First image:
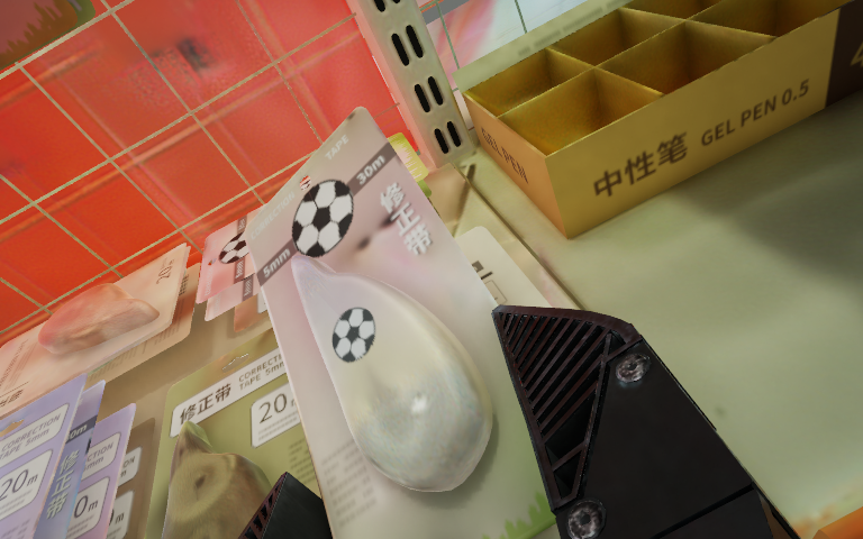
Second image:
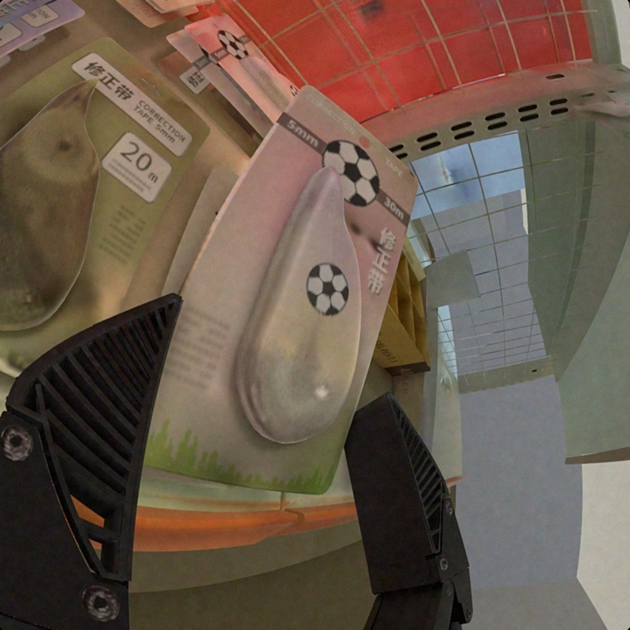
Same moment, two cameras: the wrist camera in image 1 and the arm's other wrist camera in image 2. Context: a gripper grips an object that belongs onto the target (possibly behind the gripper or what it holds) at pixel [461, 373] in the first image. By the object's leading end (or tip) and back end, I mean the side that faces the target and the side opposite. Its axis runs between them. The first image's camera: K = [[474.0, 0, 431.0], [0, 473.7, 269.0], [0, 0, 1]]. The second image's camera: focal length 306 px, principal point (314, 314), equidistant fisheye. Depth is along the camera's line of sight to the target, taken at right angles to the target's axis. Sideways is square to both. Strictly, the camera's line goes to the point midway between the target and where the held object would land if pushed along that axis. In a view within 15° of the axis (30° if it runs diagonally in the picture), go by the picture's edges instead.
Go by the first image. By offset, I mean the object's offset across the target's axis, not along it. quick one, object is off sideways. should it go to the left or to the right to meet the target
to the right

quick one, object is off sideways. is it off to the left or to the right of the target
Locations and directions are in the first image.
to the left

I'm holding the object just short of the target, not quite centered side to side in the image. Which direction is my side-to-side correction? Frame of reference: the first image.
Rightward.

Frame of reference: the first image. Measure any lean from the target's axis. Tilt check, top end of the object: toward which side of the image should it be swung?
Right

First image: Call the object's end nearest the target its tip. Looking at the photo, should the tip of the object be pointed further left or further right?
It should be pointed further left.

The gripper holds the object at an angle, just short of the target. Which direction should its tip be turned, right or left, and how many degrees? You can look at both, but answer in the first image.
Left, 20 degrees

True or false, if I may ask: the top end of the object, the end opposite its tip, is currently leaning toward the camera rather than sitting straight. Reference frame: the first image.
True

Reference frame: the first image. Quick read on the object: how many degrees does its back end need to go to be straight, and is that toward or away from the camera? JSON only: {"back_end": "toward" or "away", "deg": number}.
{"back_end": "away", "deg": 15}
